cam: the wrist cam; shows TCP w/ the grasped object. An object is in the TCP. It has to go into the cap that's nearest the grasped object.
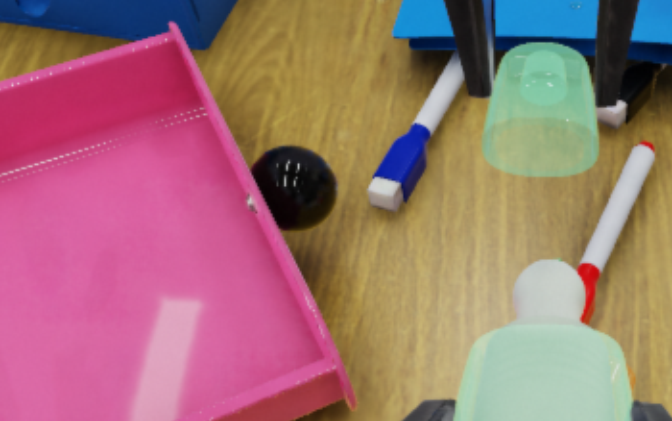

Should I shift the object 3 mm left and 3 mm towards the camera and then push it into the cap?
No. Tilt the object's back end 10.3 deg away from the camera, pivoting on its leading end. Then make that move, and slide it straight in.
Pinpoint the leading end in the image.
(551, 260)
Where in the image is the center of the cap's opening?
(540, 148)
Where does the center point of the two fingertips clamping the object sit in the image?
(544, 384)
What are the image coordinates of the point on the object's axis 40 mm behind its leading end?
(545, 385)
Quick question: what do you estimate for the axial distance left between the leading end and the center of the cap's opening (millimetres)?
33 mm
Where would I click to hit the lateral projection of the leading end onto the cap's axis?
(534, 247)
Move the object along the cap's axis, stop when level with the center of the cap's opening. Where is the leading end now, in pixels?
(554, 161)
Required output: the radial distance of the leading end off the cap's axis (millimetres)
4 mm
